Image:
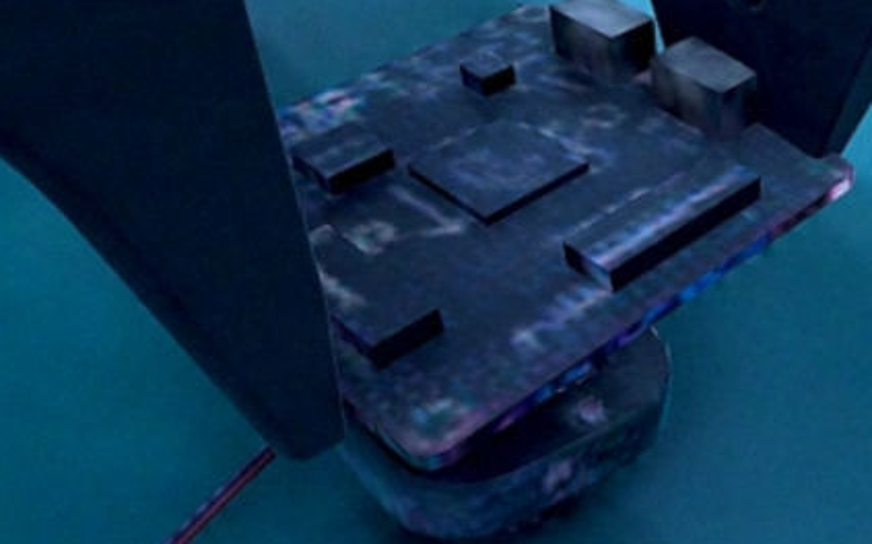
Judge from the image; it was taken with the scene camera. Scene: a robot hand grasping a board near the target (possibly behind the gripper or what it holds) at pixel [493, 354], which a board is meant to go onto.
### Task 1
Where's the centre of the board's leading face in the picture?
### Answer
[498, 196]
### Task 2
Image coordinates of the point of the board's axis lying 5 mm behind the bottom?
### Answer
[487, 140]
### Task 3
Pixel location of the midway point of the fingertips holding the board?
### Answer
[546, 263]
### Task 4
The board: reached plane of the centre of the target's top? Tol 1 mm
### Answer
no
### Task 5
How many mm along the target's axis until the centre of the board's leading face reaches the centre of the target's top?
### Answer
15.2 mm
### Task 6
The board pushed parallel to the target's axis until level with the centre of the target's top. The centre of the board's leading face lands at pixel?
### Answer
[494, 353]
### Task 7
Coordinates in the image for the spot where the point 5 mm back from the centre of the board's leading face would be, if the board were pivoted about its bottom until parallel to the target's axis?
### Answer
[500, 138]
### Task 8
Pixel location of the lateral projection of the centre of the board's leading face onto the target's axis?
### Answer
[498, 198]
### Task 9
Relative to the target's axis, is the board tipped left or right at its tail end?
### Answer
left
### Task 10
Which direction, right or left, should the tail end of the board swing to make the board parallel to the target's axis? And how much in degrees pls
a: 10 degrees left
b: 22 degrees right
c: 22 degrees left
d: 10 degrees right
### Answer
d
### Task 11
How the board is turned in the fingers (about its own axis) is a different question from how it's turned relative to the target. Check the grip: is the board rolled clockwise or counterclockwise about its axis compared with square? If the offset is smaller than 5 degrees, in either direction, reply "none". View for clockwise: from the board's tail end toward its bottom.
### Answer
counterclockwise
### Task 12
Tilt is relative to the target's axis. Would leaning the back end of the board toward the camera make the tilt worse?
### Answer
Yes
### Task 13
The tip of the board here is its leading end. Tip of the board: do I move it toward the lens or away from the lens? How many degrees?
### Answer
Toward the lens, 3°
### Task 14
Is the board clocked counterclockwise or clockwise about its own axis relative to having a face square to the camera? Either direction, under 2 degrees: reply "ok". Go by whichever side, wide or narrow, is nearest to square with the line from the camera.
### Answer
counterclockwise
